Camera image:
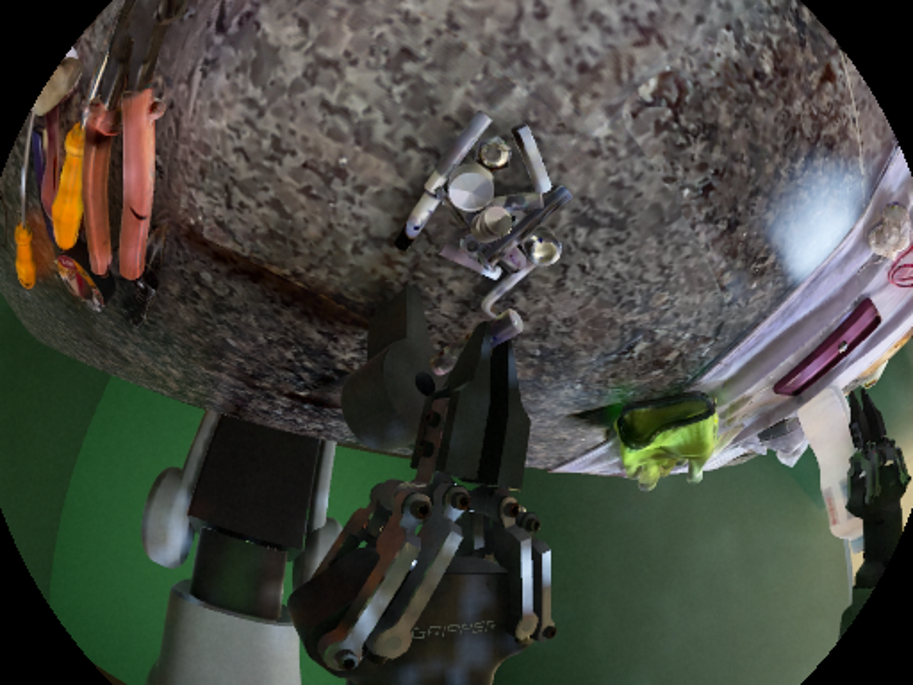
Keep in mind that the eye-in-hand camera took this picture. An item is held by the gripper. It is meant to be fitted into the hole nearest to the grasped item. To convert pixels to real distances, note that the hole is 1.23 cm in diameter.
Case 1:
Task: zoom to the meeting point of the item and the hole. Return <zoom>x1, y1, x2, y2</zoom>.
<zoom>360, 270, 540, 450</zoom>
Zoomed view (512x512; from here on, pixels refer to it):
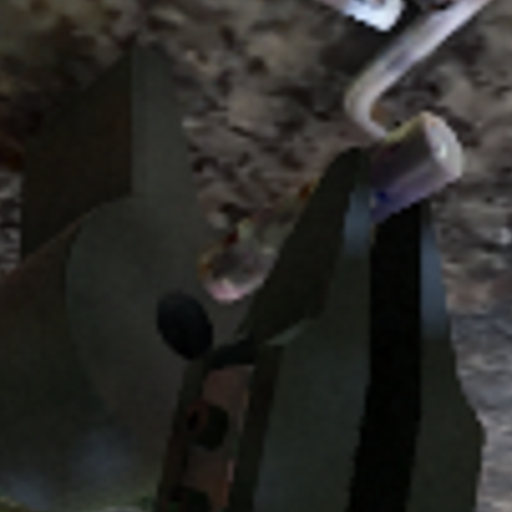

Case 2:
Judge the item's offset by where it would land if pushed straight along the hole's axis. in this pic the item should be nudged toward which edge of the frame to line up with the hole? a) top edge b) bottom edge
b

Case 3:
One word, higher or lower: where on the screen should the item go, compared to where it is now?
lower

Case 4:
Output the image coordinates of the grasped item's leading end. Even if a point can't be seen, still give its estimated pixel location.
[215, 273]

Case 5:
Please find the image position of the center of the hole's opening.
[185, 324]

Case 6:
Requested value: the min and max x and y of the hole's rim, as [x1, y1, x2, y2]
[155, 290, 213, 360]

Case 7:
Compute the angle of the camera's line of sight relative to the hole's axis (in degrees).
47 deg

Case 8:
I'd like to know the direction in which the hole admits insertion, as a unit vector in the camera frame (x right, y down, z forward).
[-0.70, 0.43, 0.57]

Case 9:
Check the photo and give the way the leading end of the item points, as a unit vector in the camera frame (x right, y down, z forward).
[-0.72, 0.43, 0.55]

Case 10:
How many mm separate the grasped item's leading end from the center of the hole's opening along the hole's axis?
8 mm

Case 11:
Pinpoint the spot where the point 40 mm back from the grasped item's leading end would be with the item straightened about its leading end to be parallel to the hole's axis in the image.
[414, 158]

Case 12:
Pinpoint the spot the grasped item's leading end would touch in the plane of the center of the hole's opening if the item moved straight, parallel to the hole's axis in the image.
[182, 292]
